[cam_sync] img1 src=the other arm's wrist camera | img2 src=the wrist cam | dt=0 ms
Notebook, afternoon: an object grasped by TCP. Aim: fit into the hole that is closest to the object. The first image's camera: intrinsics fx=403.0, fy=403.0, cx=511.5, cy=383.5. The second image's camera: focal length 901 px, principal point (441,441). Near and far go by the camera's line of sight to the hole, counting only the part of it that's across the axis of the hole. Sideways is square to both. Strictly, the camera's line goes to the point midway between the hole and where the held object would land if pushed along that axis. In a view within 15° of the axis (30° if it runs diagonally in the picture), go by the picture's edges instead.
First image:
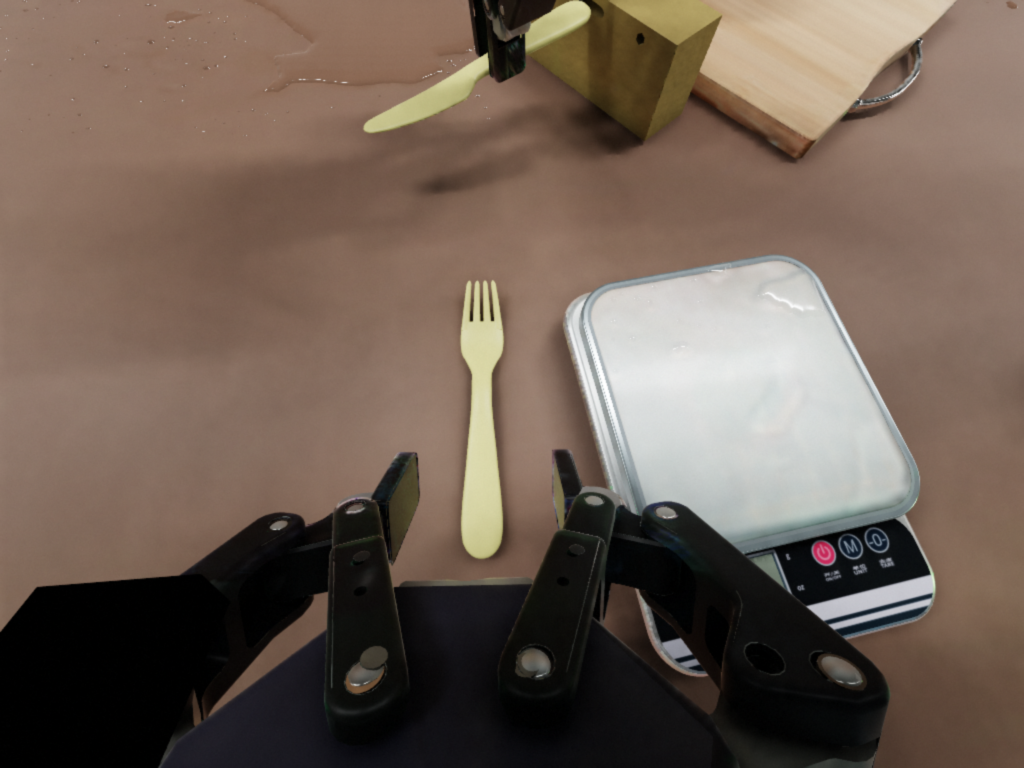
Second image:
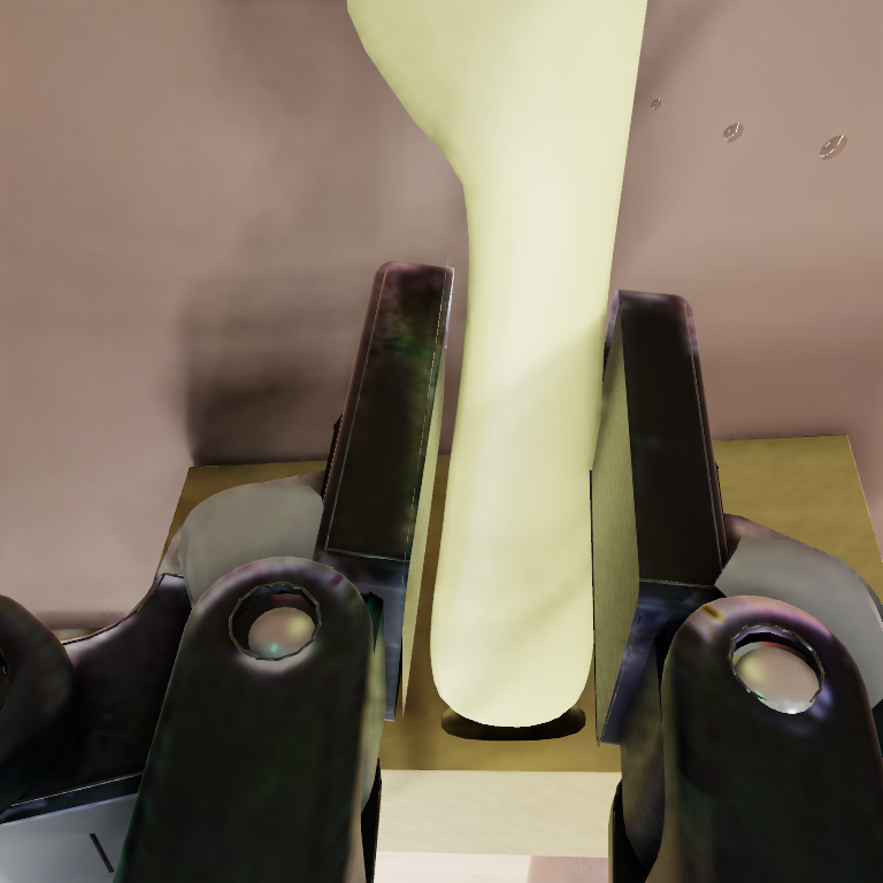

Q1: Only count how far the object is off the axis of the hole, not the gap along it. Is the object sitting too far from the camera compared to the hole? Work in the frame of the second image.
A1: No

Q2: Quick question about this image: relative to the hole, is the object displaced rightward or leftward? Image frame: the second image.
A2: It's displaced leftward.

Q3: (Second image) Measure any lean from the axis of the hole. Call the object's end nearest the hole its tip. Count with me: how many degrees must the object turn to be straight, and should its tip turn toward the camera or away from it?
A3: 3 degrees, away from the camera.

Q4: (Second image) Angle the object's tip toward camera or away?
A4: away

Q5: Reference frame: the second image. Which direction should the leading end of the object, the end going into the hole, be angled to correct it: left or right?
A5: right

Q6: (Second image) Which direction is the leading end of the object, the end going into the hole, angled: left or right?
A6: left

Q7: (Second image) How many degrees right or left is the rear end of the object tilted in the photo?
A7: 10° right.
